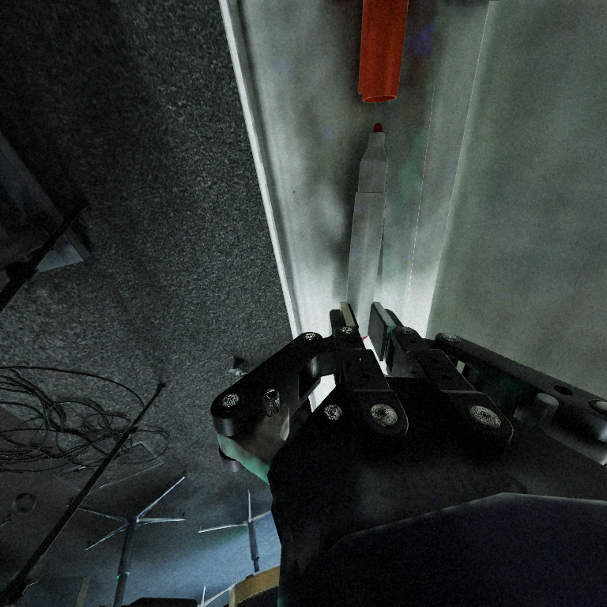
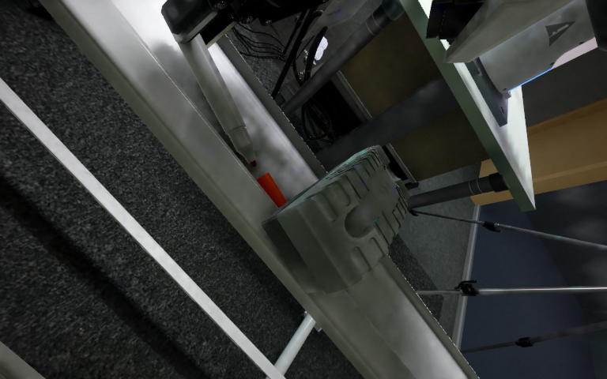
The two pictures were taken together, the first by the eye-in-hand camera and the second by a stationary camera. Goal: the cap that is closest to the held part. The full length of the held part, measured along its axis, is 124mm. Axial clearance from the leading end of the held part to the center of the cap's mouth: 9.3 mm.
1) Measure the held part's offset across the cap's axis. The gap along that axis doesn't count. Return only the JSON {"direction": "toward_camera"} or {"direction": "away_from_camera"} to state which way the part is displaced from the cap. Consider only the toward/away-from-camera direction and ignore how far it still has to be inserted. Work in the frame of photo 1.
{"direction": "toward_camera"}
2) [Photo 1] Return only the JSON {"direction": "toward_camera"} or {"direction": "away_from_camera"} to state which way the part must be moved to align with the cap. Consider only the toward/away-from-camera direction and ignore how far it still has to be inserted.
{"direction": "away_from_camera"}
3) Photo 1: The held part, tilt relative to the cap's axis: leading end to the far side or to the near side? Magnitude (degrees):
Far side, 6.0°
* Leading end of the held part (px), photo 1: [378, 123]
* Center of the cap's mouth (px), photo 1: [379, 99]
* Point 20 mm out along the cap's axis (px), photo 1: [374, 149]
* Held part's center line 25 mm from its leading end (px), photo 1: [372, 181]
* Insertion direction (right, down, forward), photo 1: [-0.04, -0.85, -0.52]
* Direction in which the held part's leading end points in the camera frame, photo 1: [-0.01, -0.90, -0.44]
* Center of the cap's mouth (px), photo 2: [260, 177]
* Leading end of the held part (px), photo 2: [255, 166]
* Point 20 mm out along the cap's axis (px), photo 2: [245, 155]
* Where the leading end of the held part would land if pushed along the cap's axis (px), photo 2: [261, 176]
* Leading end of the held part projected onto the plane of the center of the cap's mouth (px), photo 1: [380, 98]
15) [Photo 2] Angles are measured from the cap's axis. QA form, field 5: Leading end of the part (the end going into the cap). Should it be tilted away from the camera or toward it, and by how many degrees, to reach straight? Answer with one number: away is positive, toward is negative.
-1.7°
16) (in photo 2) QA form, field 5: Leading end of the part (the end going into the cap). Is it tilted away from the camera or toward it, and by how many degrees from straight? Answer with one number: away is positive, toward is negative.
1.7°
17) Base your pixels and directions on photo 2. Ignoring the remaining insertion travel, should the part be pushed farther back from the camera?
Yes.
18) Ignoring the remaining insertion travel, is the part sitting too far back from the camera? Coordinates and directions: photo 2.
No.
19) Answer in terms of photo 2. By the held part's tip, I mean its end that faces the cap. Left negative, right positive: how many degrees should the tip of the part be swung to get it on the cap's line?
5.8°
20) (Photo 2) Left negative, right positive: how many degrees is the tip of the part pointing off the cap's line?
-5.8°
